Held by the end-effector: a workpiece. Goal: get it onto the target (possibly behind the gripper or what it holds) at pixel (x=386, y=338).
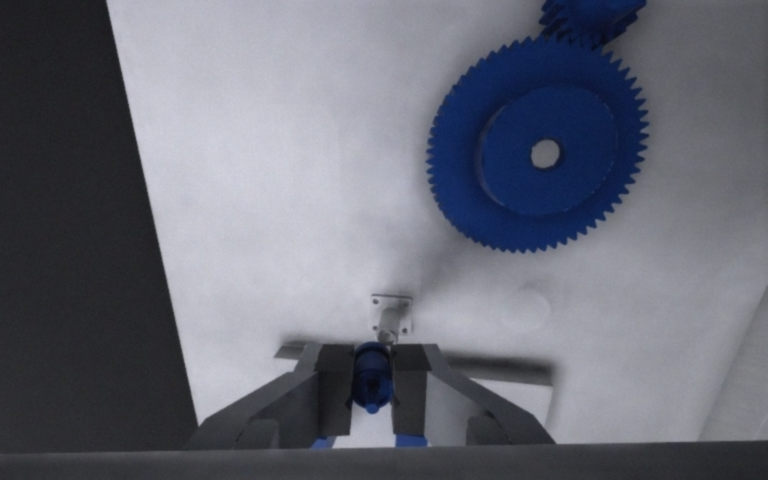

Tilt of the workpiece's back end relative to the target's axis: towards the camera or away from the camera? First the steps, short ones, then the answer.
If it were straight, the workpiece would be seen about 41° from end-on
It's seen about 31° from end-on
Its back end leans 41 - 31 = 10° towards the camera, so its leading end points away from the camera
=> towards
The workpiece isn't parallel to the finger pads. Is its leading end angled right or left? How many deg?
0°
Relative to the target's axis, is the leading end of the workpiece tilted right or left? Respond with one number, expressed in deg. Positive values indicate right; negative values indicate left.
-8
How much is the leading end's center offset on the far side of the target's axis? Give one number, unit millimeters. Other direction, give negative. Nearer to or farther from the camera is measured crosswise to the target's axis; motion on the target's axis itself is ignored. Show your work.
Leading end at [371, 360], target at [386, 338]
Gap along the axis ≈ 8.5 mm
Pushed straight on, it lands at [375, 343]
Its miss has a component of 7.4 px away from the camera
Scale that way ≈ 2.36 px/mm
Offset = 7.4 / 2.36 = 3.1 mm
=> +3.1
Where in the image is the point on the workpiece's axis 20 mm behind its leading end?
[372, 404]
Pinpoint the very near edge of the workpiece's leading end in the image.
[375, 340]
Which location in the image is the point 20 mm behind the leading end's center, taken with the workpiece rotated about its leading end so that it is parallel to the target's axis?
[359, 413]
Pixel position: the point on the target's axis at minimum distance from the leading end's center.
[383, 354]
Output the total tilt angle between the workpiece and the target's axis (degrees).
13°
